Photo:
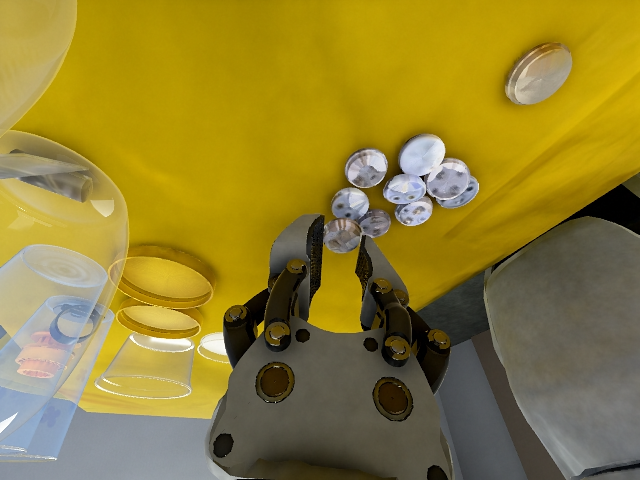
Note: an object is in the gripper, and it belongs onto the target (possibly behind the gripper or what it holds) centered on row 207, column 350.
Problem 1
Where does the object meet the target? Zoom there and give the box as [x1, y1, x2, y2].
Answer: [310, 160, 410, 260]
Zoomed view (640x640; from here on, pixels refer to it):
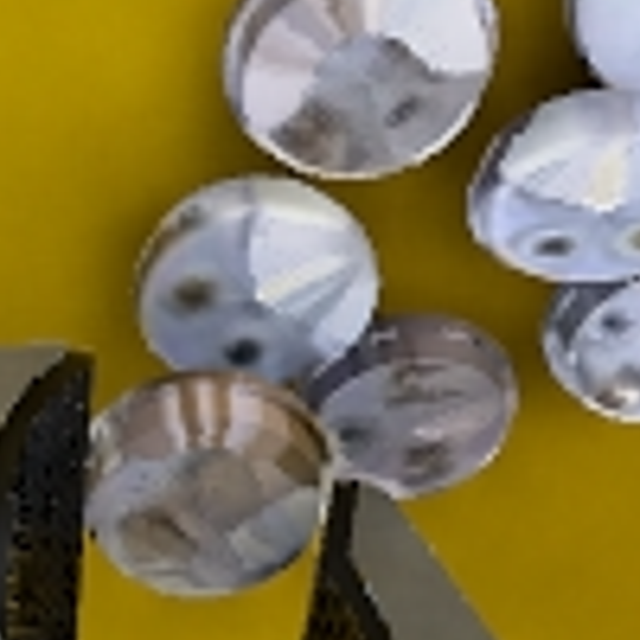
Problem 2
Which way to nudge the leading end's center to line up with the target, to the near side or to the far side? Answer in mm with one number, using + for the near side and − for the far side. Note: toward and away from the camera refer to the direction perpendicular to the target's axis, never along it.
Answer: +5.6
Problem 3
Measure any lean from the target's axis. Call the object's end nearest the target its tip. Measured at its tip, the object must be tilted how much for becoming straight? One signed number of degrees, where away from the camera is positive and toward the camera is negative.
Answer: -9°
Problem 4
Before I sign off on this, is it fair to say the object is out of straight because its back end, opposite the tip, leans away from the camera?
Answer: No
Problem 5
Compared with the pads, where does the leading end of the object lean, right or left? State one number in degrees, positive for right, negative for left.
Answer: -7
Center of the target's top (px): [256, 302]
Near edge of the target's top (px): [246, 204]
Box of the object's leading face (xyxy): [75, 365, 328, 566]
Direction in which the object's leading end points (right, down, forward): [-0.01, -0.63, 0.78]
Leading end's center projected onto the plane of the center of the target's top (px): [189, 350]
